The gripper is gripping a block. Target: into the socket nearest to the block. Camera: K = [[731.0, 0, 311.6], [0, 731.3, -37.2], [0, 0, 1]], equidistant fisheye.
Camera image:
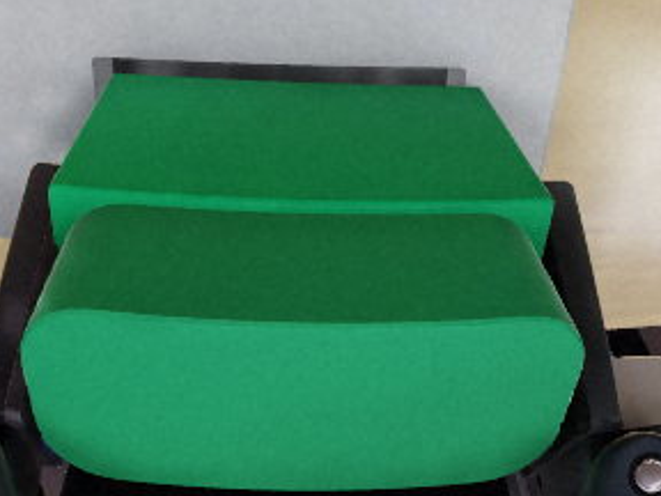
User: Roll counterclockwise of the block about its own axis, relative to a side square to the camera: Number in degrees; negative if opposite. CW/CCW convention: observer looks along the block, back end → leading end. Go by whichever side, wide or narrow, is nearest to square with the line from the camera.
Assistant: -4.4

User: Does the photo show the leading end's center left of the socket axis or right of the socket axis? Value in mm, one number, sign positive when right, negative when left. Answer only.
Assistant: 3.2

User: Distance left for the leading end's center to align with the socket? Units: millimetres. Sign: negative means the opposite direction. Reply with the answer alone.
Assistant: 3.2

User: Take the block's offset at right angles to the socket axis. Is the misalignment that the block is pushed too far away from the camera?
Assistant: No

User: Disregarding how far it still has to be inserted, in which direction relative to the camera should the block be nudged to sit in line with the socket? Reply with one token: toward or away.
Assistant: away
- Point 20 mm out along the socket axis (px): (273, 215)
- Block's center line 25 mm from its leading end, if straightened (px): (293, 258)

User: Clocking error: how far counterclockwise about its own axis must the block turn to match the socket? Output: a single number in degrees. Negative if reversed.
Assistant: 1.1
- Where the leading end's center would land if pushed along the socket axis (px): (294, 143)
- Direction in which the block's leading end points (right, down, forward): [-0.04, -0.23, 0.97]
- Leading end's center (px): (294, 163)
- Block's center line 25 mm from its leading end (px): (297, 246)
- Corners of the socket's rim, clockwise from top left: (91, 56), (467, 67), (444, 222), (108, 211)

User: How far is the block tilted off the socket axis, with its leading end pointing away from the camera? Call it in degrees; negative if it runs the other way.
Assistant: 5.1
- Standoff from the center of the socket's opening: 6.5 mm
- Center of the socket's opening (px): (276, 148)
